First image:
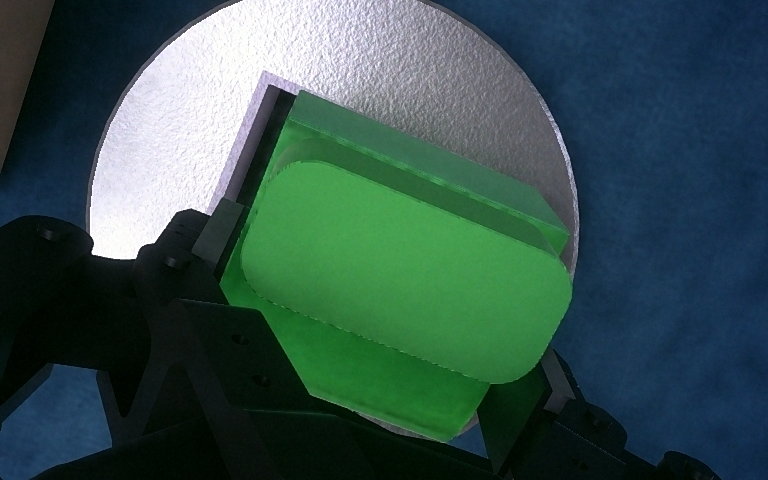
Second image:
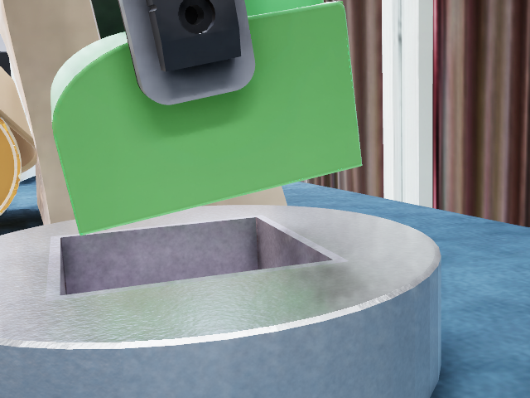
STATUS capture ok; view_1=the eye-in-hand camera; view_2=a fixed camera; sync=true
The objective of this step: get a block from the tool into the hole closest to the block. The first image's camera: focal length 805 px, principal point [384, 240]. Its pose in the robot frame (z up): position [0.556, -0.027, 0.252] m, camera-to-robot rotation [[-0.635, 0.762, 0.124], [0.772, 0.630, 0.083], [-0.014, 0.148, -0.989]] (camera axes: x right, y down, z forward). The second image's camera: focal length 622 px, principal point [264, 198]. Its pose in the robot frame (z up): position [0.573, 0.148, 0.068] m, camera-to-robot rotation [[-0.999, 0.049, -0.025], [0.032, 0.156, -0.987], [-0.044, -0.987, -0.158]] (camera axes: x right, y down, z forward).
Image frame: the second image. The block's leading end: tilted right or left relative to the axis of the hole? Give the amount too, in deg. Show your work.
Leading end at [197, 169]
10 mm back along its center line: [190, 131]
If it were straight, that would be at [195, 130]
The difference has a component of 5.1 px left
At about 3.98 px/mm, that's 5.1 / 3.98 = 1.3 mm
Its back end leans asin(1.3 / 10) = 7° that way, so its leading end points right
Final answer: 7 degrees right
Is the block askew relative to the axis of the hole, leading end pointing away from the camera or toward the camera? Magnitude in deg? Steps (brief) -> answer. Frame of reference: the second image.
If it were straight, the block would be seen about 84° from end-on
It's seen about 76° from end-on
Its back end leans 84 - 76 = 8° toward the camera, so its leading end points away from the camera
Final answer: 8 degrees away
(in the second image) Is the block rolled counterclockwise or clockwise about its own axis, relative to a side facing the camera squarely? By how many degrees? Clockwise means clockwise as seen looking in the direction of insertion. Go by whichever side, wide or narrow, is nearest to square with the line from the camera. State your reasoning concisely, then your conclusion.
Across its leading end, its midline runs from [73, 198] to [309, 143]
Square to the camera, that would run from [74, 192] to [315, 147]
So it's rolled about 10° counterclockwise
Final answer: 10 degrees counterclockwise
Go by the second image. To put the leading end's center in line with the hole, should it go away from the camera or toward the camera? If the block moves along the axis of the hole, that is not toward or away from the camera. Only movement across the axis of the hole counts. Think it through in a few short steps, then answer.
Leading end at [197, 169], hole at [180, 247]
Gap along the axis ≈ 22.4 mm
Pushed straight in, it lands at [202, 254]
Its miss has a component of 8.9 px toward the camera
Scale that way ≈ 0.86 px/mm
Offset = 8.9 / 0.86 = 10.3 mm
Final answer: away
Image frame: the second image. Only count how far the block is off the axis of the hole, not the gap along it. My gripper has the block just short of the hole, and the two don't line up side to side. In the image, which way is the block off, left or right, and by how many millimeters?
Right, 5.8 mm
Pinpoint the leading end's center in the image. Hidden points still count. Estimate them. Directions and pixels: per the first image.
[370, 251]
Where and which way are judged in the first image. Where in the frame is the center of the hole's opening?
[331, 235]
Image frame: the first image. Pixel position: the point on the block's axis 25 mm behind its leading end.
[372, 289]
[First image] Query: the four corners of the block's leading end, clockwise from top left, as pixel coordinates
[300, 88], [536, 187], [432, 394], [211, 312]
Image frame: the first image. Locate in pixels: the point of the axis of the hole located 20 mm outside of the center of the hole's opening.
[325, 246]
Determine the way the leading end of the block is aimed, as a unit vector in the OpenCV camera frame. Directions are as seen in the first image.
[-0.03, -0.33, 0.95]
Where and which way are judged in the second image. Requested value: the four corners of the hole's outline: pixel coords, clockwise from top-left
[60, 237], [256, 217], [333, 259], [59, 295]
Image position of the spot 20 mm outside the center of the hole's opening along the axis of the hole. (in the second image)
[175, 175]
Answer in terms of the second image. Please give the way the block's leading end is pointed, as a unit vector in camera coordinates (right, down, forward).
[0.15, 0.94, 0.30]
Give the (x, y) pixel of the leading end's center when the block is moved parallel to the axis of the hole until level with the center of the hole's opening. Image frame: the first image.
[373, 238]
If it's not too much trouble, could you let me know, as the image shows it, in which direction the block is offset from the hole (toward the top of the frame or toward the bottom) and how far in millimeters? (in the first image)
Toward the bottom of the frame, 0.9 mm
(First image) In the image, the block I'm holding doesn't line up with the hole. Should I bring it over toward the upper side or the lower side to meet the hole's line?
upper
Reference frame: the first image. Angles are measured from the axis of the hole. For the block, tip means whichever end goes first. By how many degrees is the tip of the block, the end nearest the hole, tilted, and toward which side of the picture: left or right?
2° to the left
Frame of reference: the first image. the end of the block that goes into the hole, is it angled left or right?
left
